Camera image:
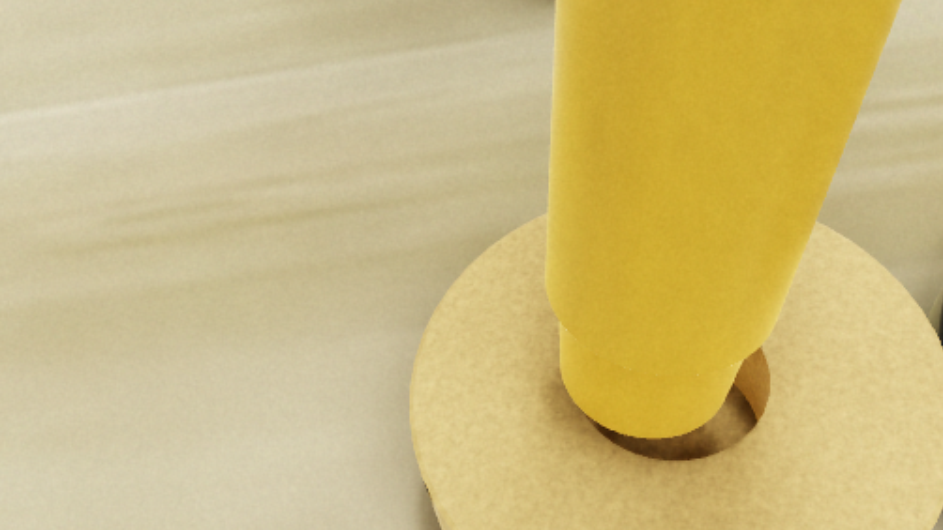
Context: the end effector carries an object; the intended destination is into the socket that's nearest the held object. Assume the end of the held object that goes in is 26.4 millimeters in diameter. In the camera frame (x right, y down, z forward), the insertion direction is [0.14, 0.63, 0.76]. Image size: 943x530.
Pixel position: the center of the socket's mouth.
(670, 374)
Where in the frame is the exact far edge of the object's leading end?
(645, 305)
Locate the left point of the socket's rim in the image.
(573, 370)
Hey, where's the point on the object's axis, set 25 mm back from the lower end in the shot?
(667, 250)
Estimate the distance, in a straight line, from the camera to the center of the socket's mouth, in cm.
14.6 cm
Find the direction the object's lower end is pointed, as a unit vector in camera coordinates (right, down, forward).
[0.01, 0.67, 0.74]
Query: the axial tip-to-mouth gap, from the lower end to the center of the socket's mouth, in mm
4.8 mm
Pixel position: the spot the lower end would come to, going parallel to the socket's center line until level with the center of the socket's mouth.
(643, 387)
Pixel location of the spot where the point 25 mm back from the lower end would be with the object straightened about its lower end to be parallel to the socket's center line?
(643, 257)
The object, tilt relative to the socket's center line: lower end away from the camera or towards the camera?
towards
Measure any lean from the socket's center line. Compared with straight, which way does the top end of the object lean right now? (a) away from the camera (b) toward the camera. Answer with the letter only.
a
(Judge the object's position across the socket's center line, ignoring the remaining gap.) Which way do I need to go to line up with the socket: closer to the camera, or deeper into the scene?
Deeper into the scene.
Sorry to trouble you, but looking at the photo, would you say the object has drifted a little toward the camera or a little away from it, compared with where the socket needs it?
toward
